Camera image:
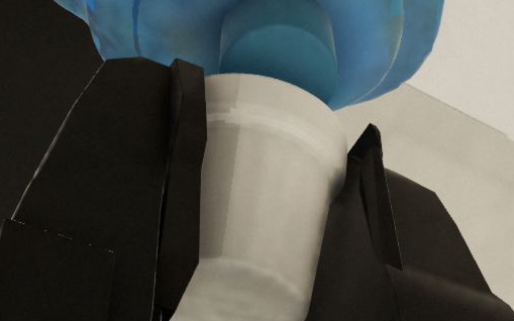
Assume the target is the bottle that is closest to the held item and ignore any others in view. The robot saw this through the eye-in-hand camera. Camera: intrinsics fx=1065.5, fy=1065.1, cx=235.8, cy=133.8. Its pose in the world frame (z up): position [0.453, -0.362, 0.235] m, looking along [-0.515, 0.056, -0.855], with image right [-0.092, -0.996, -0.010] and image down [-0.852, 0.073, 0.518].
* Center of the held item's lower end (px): [247, 137]
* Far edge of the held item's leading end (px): [254, 196]
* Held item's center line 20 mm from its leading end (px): [227, 275]
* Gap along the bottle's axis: 7.7 mm
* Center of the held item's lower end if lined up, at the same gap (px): [279, 109]
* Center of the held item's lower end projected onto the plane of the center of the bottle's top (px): [247, 107]
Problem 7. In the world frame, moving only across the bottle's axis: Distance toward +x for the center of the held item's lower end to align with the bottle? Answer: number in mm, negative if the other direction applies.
3.8
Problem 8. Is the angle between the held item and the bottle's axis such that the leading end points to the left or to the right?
Right
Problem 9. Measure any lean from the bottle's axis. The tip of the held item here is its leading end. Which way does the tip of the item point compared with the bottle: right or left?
Right
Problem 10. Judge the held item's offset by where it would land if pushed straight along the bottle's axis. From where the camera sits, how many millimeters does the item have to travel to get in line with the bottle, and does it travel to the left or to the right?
4.0 mm, to the right
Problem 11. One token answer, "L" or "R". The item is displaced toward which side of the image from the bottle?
L
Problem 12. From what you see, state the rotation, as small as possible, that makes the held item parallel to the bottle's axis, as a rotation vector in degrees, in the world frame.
[8, 20, 0]
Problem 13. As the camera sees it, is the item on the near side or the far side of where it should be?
the far side
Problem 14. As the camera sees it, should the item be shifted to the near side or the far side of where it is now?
the near side
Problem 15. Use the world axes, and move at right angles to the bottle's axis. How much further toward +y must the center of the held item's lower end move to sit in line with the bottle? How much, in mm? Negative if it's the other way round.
-4.2
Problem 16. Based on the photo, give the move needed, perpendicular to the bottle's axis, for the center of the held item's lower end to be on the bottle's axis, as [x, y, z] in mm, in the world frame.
[3.8, -4.2, 0.0]
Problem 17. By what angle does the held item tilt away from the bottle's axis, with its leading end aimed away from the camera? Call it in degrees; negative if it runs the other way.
-20.1
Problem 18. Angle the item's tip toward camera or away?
away
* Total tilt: 21.2 degrees
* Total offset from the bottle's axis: 5.7 mm
